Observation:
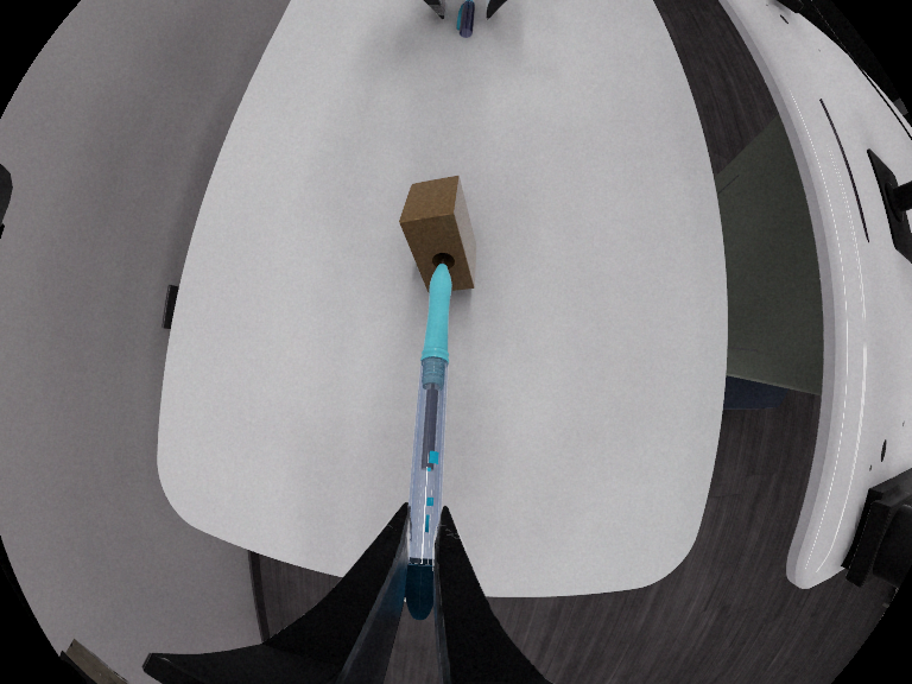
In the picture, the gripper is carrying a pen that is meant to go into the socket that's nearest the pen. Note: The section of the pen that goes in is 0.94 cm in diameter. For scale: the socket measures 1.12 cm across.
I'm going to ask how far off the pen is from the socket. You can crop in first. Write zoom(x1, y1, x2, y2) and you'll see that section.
zoom(380, 210, 500, 330)
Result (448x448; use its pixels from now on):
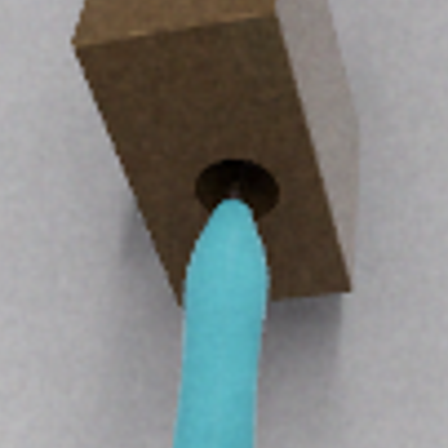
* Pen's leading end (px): (235,183)
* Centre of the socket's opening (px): (237,191)
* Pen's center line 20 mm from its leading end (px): (224,304)
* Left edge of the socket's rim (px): (195,185)
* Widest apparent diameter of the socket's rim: 84 px
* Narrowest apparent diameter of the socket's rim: 62 px
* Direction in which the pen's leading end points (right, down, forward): [0.03, -0.83, 0.55]
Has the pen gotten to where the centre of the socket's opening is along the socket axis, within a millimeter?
No
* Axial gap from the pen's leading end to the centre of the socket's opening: 1.0 cm
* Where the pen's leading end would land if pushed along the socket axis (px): (242,135)
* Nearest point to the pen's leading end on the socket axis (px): (230,240)
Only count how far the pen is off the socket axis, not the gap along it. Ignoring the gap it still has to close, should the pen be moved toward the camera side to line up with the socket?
No
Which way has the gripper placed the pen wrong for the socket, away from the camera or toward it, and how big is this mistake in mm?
Toward the camera, 10 mm.
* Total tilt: 3 degrees
